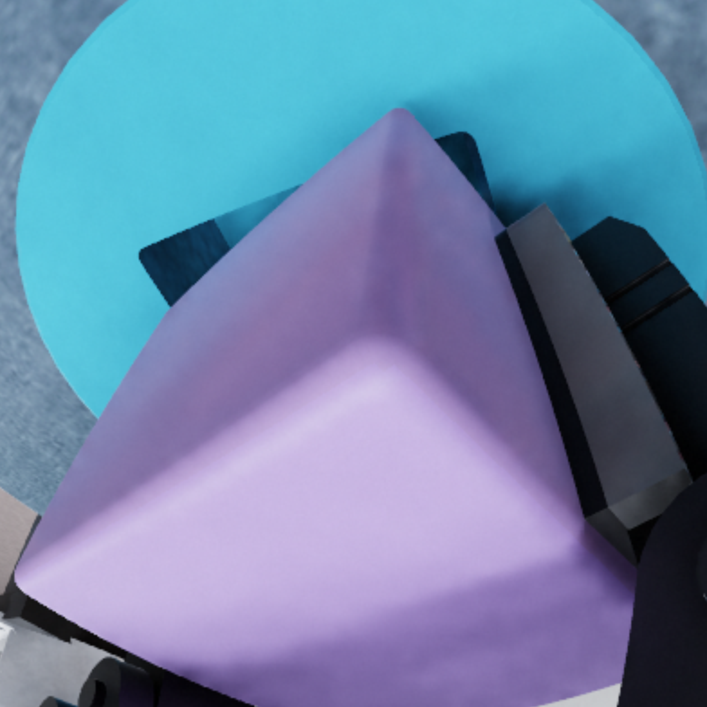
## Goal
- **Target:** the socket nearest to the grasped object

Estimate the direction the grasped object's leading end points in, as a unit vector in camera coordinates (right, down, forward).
[0.09, -0.56, 0.82]

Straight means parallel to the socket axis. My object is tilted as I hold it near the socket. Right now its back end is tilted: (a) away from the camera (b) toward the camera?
b

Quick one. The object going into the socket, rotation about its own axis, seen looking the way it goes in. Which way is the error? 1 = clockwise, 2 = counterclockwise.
2

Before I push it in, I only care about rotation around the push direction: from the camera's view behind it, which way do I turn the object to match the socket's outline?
Clockwise

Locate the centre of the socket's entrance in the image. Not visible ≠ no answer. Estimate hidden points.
(356, 339)

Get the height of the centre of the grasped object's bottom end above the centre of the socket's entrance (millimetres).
4.4

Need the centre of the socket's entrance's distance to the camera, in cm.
8.8 cm

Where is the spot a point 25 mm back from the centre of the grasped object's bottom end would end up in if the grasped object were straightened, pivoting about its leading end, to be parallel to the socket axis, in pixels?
(383, 465)

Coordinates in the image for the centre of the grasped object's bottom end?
(385, 335)

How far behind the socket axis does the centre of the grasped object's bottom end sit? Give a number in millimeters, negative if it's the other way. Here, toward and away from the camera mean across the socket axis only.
-4.7

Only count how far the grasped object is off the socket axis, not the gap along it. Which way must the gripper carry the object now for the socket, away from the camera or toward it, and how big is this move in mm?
Away from the camera, 4.7 mm.

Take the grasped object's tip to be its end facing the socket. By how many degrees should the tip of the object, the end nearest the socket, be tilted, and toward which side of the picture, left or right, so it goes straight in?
2° to the left

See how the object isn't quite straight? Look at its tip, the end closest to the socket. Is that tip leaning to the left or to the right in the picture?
Right

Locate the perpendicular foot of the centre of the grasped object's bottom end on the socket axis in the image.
(355, 357)
